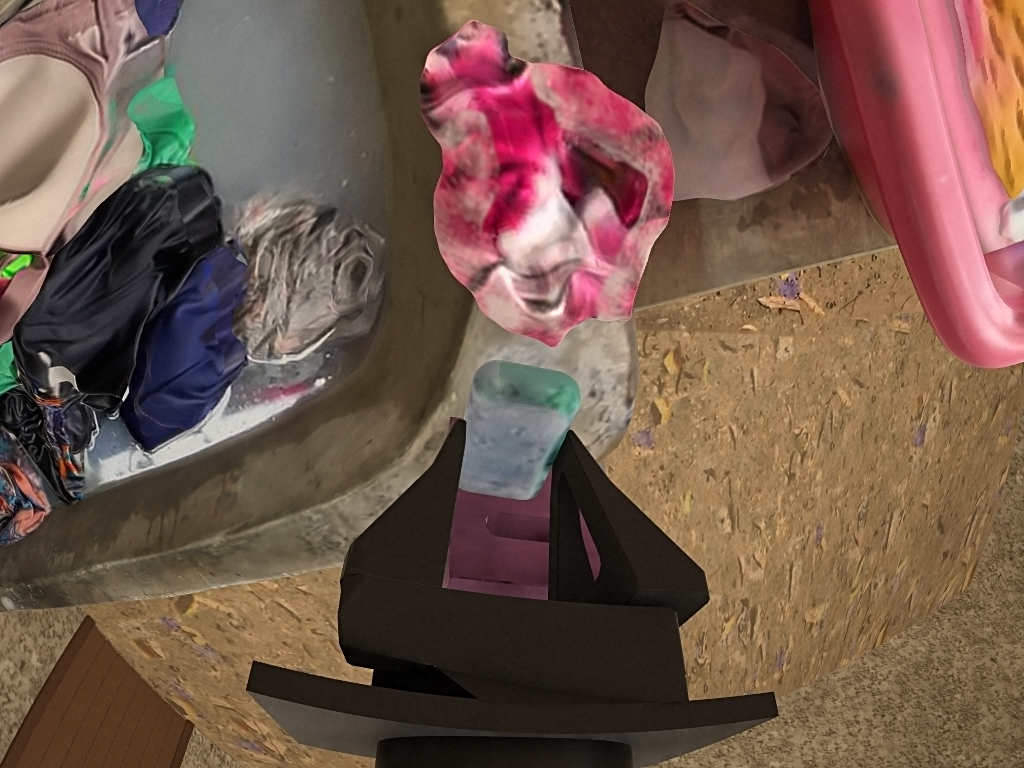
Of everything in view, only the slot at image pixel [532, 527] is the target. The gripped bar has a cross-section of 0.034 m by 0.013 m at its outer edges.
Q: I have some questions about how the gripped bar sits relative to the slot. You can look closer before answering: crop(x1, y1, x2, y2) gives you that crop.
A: crop(320, 250, 680, 610)
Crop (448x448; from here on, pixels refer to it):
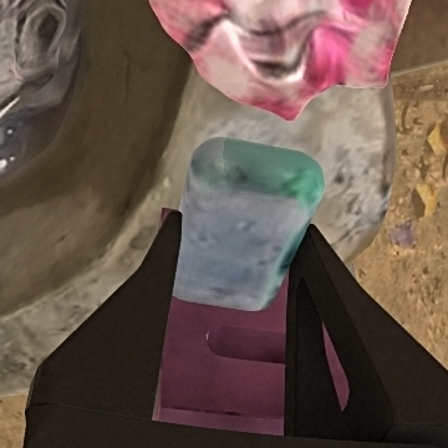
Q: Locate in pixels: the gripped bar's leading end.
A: (216, 294)
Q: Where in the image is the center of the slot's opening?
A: (264, 345)
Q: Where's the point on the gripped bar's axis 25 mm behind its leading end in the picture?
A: (233, 246)
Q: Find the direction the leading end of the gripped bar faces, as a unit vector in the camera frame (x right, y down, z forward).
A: [-0.21, 0.69, 0.69]
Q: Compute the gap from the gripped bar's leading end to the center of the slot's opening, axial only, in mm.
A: 13.9
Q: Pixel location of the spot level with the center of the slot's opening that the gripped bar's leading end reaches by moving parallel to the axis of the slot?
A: (207, 330)
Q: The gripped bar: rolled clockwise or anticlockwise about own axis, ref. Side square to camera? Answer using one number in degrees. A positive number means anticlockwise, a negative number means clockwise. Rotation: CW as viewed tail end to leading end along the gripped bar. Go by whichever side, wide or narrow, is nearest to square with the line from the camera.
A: 12
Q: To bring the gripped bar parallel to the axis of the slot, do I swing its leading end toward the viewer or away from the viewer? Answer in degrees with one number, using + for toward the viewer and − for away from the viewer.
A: 23
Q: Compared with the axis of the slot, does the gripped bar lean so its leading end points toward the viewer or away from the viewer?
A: Away
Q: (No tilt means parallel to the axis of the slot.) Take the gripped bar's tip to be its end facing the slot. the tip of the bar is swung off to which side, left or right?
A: left
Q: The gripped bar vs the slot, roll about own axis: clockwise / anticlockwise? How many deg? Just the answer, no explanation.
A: 3° clockwise
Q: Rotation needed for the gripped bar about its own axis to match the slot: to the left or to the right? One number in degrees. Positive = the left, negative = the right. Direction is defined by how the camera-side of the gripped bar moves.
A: -3
